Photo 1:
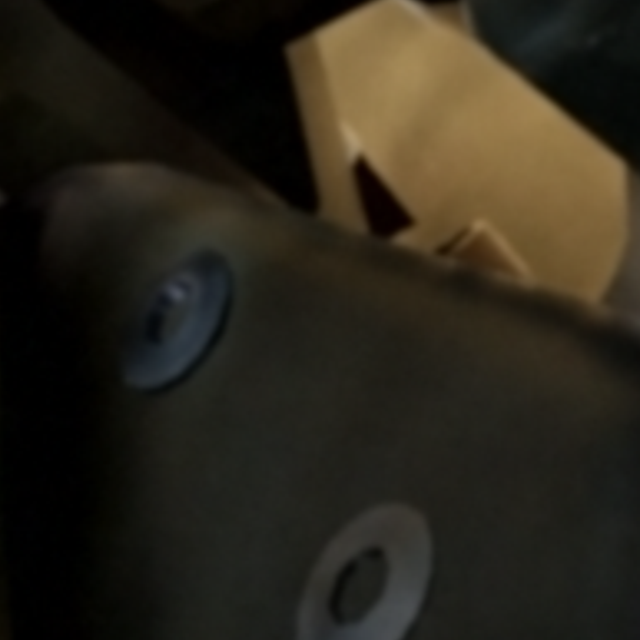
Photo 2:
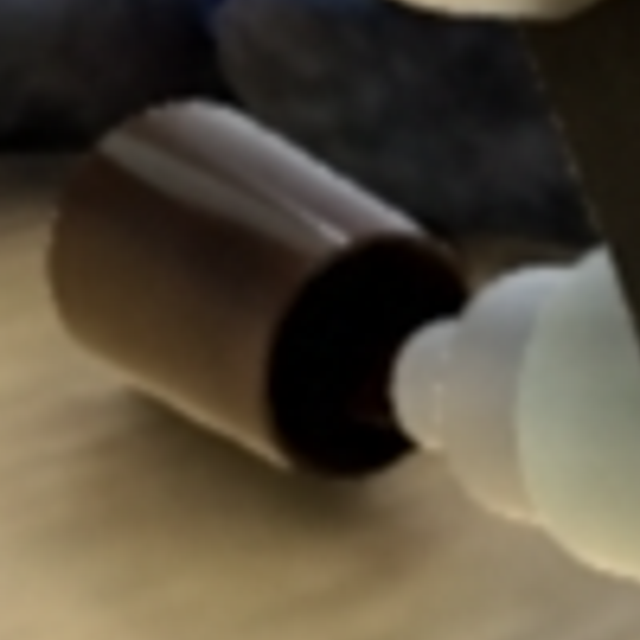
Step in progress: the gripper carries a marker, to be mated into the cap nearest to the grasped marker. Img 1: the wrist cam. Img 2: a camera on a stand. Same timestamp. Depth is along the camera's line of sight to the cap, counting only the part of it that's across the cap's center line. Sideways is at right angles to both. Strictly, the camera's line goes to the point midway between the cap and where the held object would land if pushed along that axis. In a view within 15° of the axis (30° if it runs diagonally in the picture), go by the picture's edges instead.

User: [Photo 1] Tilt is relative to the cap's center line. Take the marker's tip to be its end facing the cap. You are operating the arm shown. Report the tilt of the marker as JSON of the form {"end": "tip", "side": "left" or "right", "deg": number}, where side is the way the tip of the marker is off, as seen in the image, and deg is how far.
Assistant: {"end": "tip", "side": "right", "deg": 9}

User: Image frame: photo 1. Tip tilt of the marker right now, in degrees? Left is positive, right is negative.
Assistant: -9°

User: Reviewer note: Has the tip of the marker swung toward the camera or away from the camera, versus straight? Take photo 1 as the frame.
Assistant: The tip has swung 13° away from the camera.

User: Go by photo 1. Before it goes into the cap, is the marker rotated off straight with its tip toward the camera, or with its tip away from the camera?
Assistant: It's rotated with its tip away from the camera.

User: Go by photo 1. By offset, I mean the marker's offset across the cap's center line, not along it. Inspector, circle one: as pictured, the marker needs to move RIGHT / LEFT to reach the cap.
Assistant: Left
